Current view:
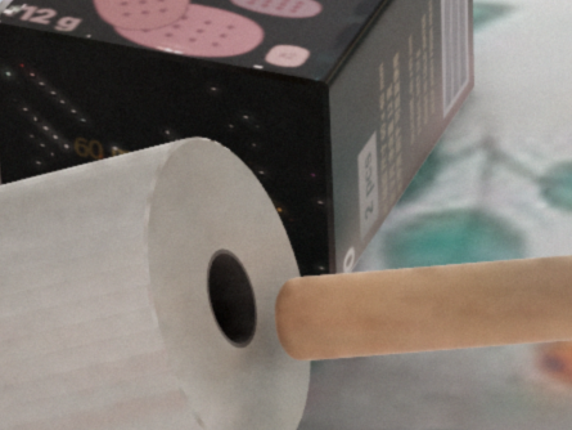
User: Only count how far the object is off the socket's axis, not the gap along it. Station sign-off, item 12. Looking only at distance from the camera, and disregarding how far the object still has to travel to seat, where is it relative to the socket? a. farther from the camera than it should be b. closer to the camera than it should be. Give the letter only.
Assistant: a
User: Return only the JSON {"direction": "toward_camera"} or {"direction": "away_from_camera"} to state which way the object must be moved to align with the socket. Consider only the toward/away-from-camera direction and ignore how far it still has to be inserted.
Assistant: {"direction": "toward_camera"}
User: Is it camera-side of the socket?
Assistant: No.
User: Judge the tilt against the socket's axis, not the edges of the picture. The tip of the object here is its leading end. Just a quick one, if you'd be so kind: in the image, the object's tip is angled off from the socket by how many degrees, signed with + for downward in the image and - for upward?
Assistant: -8°
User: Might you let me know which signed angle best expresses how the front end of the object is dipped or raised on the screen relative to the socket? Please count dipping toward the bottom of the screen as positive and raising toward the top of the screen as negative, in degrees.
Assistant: -8°
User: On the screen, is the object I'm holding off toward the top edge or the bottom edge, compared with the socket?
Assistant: bottom
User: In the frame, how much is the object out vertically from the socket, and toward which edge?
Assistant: 5.8 mm, toward the bottom edge
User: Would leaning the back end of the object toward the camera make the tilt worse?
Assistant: No
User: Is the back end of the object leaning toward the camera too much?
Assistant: No
